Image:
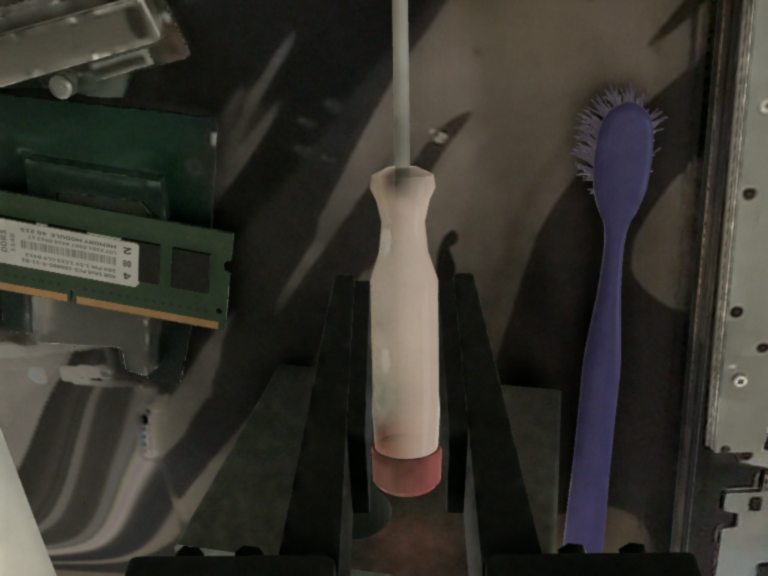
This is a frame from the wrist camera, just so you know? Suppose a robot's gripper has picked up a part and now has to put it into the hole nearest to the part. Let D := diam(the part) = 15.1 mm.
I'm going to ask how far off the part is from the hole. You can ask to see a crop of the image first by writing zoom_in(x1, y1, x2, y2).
zoom_in(270, 106, 740, 576)
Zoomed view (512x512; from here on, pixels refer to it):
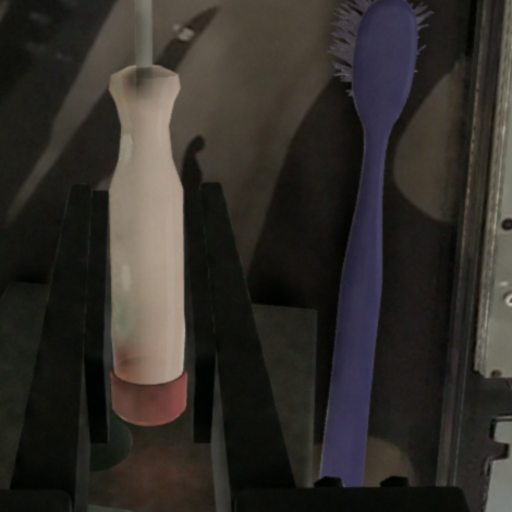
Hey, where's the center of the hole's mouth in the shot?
[91, 441]
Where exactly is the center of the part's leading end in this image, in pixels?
[149, 411]
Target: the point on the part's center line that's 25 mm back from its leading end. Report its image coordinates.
[147, 292]
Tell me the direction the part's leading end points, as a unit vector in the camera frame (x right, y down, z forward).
[0.02, 0.97, 0.23]
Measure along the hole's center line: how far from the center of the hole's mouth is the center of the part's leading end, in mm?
11 mm
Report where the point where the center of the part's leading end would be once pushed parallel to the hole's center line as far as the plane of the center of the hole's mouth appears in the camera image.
[149, 452]
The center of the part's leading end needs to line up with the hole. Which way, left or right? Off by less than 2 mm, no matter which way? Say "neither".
Left
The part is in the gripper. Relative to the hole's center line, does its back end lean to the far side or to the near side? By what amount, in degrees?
15° to the far side
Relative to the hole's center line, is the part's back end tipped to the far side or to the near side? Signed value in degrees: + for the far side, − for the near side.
15
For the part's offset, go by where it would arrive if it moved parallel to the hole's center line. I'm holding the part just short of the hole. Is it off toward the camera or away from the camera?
It's off toward the camera.
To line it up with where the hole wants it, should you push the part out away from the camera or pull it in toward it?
Push out
